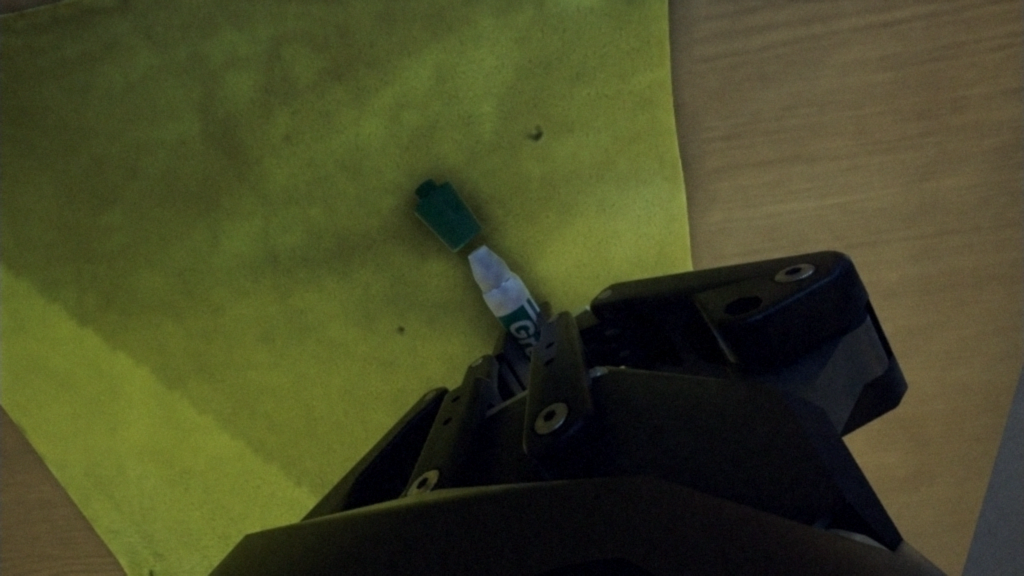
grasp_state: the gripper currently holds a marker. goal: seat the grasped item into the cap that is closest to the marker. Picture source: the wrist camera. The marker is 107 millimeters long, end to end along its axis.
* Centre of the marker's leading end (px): (475, 250)
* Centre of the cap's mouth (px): (468, 240)
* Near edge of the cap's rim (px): (469, 240)
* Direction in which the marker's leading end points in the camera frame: [-0.53, -0.80, -0.27]
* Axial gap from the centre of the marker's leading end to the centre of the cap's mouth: 4.7 mm
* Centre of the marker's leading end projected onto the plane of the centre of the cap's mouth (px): (468, 241)
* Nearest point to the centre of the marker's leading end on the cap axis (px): (476, 249)

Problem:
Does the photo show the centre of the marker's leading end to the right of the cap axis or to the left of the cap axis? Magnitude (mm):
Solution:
Left, 0.4 mm

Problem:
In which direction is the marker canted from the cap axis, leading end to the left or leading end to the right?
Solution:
Right
